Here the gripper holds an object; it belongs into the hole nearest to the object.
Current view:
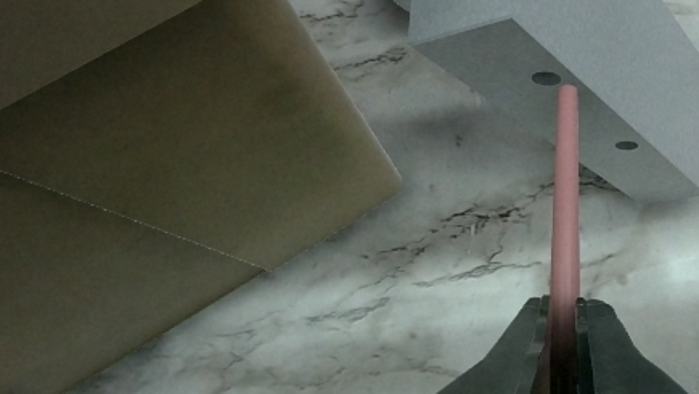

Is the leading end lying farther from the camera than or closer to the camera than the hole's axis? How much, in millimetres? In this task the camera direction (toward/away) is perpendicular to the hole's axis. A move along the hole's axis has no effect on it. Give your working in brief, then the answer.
Leading end at (567, 87), hole at (546, 78)
Gap along the axis ≈ 3.0 mm
Pushed straight in, it lands at (568, 76)
Its miss has a component of 4.0 px closer to the camera
Scale that way ≈ 1.96 px/mm
Offset = 4.0 / 1.96 = 2.0 mm
Final answer: 2.0 mm closer
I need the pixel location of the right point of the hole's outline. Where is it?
(561, 79)
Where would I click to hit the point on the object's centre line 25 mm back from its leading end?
(566, 186)
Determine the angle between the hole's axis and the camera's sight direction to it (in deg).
63
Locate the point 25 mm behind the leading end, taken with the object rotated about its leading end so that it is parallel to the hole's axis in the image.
(564, 186)
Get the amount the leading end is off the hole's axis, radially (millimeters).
5.6
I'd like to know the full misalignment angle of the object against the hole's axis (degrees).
1
